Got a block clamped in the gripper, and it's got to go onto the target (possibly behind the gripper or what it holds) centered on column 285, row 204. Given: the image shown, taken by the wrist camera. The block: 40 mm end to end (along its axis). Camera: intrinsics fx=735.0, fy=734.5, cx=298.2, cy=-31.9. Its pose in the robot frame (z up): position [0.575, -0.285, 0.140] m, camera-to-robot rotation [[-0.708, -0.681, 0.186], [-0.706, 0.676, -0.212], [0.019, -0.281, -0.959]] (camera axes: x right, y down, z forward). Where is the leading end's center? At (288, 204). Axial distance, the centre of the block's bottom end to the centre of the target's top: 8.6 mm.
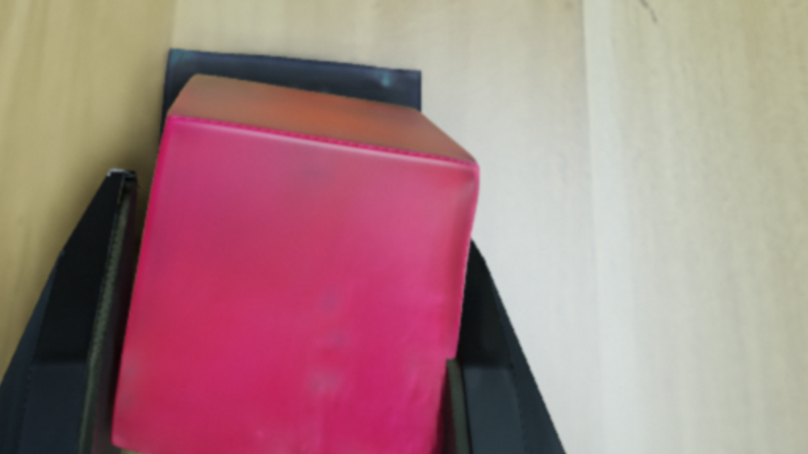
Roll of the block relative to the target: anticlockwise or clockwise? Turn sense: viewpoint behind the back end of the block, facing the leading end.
clockwise

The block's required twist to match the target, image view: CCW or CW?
CCW

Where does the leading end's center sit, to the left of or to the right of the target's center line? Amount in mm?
0.4 mm right

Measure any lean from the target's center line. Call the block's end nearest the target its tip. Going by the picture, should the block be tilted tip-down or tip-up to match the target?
tip-down

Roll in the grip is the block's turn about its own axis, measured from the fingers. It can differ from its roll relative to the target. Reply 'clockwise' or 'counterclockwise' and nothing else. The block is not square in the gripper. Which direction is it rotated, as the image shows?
clockwise

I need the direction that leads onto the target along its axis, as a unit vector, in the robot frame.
[0.00, 0.00, -1.00]

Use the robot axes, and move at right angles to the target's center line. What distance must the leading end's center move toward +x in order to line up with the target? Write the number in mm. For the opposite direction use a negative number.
0.2

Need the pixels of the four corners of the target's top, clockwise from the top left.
(165, 47), (423, 62), (420, 380), (131, 363)

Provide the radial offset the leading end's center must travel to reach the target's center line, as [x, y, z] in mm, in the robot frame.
[0.2, 0.4, 0.0]

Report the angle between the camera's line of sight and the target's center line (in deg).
1

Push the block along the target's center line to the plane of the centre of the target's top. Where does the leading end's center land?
(288, 203)

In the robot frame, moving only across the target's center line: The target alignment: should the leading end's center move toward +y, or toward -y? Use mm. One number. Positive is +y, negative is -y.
0.4

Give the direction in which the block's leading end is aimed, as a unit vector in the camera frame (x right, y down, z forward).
[-0.06, 0.04, 1.00]

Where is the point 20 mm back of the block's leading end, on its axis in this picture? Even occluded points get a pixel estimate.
(294, 244)
